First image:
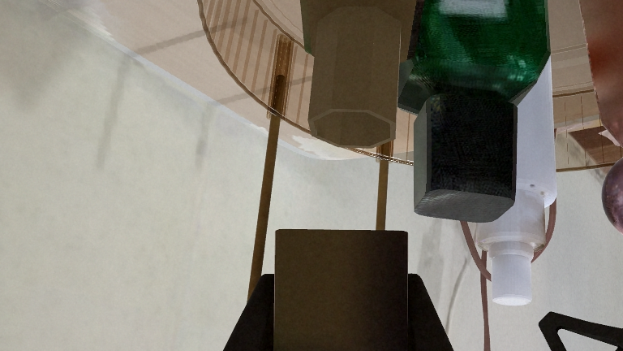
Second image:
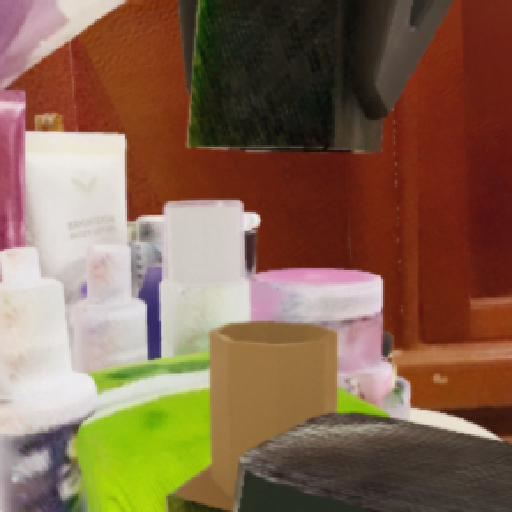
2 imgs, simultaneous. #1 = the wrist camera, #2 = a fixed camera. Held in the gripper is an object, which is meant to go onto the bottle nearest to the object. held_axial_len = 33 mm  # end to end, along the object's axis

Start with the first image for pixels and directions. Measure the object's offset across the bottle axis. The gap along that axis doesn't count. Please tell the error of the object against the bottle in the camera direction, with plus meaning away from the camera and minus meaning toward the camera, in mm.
-7.3 mm
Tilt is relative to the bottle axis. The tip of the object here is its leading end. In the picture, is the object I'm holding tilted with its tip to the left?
Yes
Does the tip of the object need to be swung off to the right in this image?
Yes.
